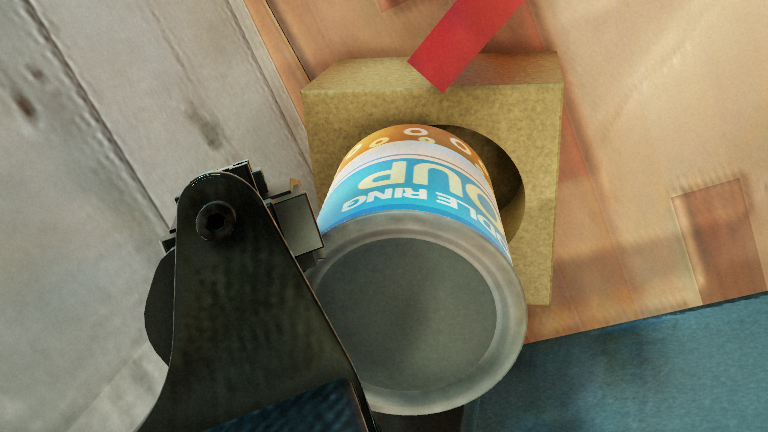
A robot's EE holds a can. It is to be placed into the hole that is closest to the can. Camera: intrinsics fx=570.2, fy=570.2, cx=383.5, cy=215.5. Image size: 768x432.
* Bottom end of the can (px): [411, 202]
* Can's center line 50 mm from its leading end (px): [407, 265]
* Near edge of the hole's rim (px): [468, 128]
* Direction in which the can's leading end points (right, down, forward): [0.07, -0.42, 0.90]
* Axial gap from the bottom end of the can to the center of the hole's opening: 10.2 mm
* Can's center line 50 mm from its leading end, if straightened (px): [384, 271]
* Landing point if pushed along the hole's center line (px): [415, 191]
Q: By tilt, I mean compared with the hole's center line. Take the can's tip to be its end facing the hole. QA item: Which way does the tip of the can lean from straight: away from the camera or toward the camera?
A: The tip leans 5° away from the camera.
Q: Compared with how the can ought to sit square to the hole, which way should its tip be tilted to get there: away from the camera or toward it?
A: Toward it
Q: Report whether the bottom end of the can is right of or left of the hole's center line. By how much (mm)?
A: Left, 11.9 mm
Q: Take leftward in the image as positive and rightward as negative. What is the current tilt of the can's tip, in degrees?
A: 7°
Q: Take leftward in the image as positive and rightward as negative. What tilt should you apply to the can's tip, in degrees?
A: -7°
